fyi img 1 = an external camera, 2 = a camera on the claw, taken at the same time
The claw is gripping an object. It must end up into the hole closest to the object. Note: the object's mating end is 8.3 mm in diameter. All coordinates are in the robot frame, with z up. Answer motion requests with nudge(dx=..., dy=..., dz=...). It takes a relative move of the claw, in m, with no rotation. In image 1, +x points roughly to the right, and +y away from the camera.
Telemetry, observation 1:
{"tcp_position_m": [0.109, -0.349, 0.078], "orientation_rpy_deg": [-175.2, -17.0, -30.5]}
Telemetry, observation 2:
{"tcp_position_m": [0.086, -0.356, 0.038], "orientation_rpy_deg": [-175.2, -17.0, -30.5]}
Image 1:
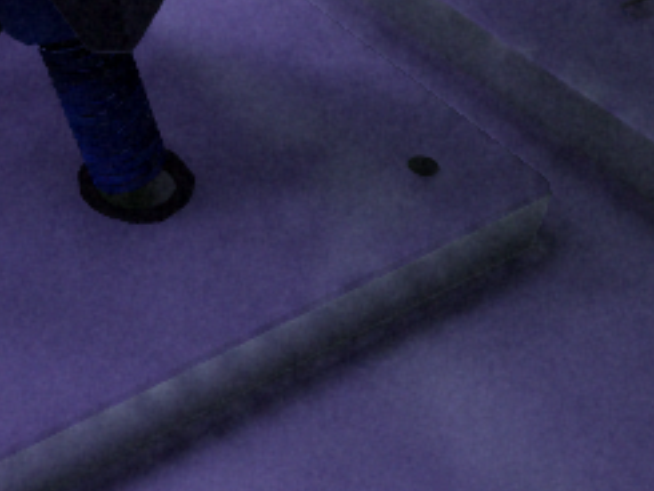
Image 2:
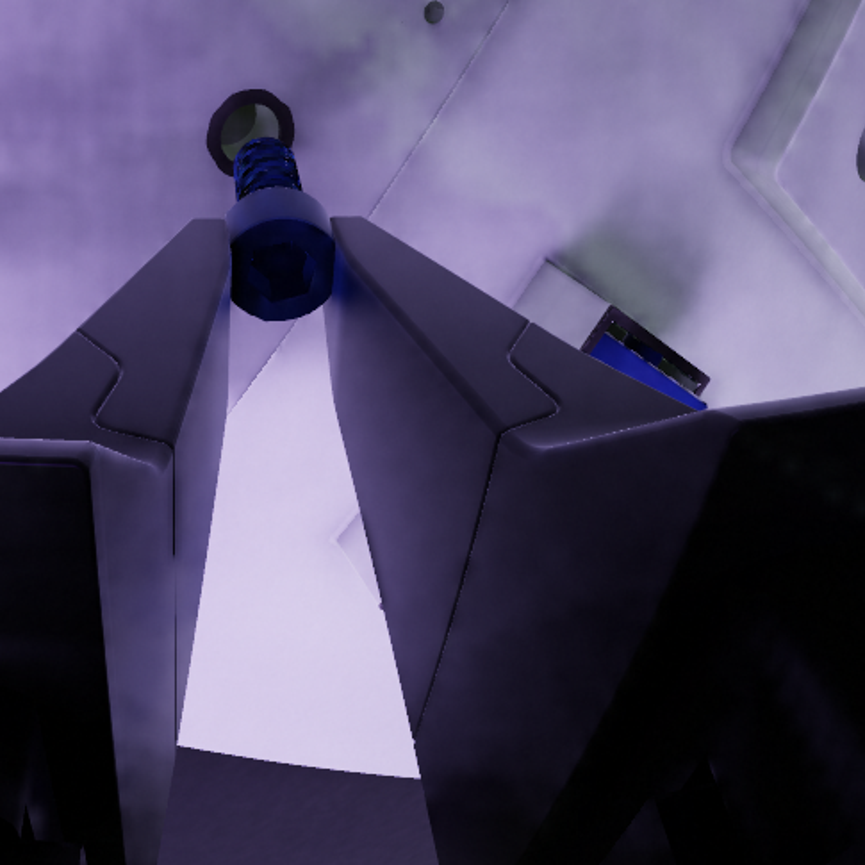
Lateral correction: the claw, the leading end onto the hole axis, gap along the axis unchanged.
nudge(dx=0.001, dy=0.002, dz=0.000)
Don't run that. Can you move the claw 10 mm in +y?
nudge(dx=0.000, dy=0.010, dz=0.000)
